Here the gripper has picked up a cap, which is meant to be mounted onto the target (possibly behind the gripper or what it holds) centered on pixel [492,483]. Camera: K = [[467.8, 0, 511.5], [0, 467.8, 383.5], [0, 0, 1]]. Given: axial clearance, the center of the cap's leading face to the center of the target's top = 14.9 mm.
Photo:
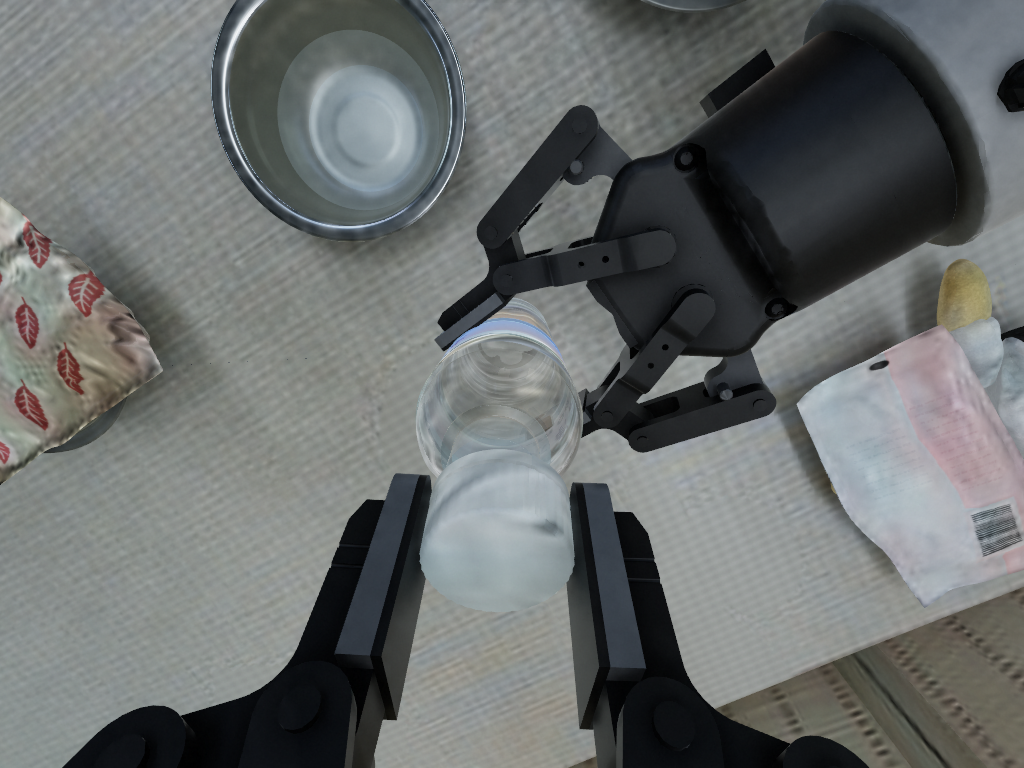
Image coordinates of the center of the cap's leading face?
x=500, y=504
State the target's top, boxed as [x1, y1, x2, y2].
[443, 437, 542, 527]
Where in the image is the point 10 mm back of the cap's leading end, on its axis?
x=498, y=540
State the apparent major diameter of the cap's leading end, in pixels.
138
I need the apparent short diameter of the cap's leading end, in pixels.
101
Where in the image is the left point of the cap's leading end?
x=429, y=499
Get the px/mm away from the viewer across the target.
3.6
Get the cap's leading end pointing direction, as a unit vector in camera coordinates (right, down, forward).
[0.01, -0.52, 0.86]
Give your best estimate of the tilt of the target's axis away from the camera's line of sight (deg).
27.4
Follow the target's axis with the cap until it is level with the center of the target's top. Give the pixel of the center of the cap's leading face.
x=502, y=473
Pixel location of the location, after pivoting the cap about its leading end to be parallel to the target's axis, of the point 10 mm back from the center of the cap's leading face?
x=498, y=529
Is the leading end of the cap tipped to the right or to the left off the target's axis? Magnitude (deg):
2.0 deg left
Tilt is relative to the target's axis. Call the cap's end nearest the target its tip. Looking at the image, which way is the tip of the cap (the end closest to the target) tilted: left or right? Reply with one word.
left
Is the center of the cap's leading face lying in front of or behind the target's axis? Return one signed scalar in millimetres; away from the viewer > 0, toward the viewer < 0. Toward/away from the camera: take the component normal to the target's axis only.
-3
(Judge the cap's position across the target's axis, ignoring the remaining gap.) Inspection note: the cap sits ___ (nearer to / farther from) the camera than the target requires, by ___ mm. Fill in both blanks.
Nearer to, 3 mm
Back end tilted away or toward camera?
away
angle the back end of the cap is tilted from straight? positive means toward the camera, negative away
-15.9°
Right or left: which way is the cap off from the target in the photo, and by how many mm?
Right, 2 mm
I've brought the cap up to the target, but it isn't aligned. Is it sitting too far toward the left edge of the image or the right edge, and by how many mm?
The right edge, 2 mm
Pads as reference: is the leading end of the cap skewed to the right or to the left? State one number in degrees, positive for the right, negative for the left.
-0.8
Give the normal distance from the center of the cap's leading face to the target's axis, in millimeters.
4
